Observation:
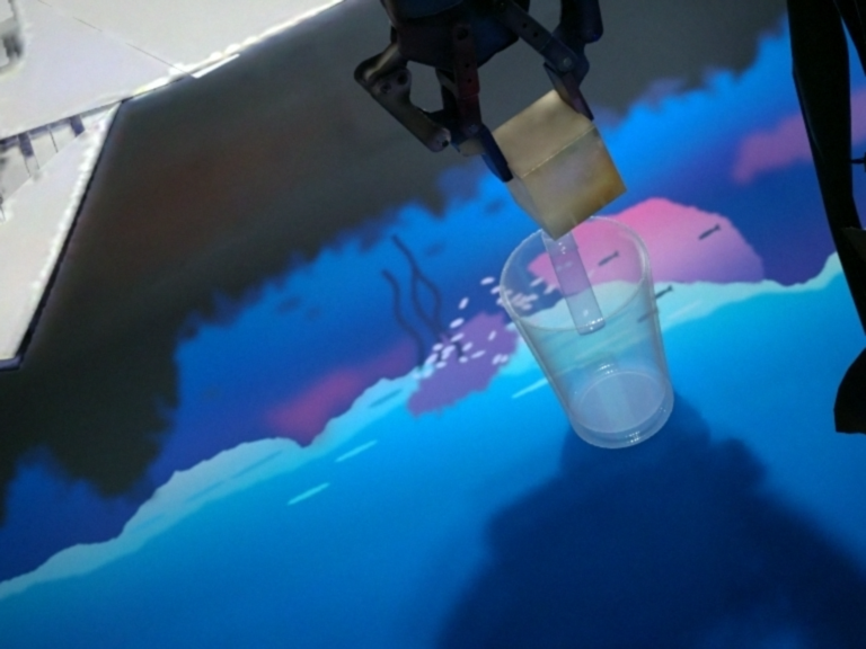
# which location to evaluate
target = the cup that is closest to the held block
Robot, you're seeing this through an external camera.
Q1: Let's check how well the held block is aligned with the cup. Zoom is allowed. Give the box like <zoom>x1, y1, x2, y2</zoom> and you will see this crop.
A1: <zoom>490, 30, 860, 400</zoom>
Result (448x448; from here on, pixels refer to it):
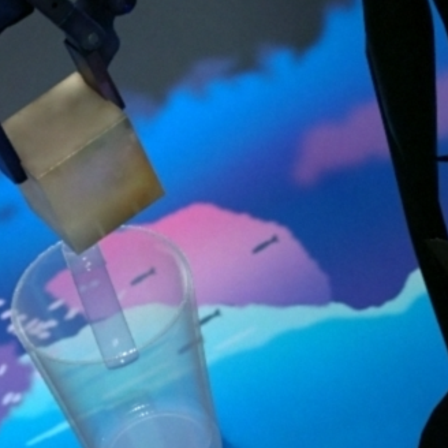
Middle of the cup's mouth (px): (100, 292)
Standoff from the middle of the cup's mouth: 64.4 mm
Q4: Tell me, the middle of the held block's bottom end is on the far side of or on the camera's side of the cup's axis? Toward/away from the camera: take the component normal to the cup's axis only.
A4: Camera's side
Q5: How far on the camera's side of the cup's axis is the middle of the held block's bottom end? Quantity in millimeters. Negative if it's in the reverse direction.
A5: 7.5
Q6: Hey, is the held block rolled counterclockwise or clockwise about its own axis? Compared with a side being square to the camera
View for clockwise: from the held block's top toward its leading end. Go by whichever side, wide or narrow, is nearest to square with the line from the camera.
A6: Counterclockwise
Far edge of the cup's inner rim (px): (79, 234)
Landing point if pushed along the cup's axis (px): (129, 293)
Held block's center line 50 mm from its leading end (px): (57, 124)
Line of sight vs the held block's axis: 53°
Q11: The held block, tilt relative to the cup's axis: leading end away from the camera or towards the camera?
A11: Towards
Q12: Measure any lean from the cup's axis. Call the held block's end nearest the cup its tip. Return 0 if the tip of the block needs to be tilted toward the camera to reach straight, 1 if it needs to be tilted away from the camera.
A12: 1
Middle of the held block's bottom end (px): (97, 201)
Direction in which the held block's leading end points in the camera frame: [0.40, 0.67, 0.62]
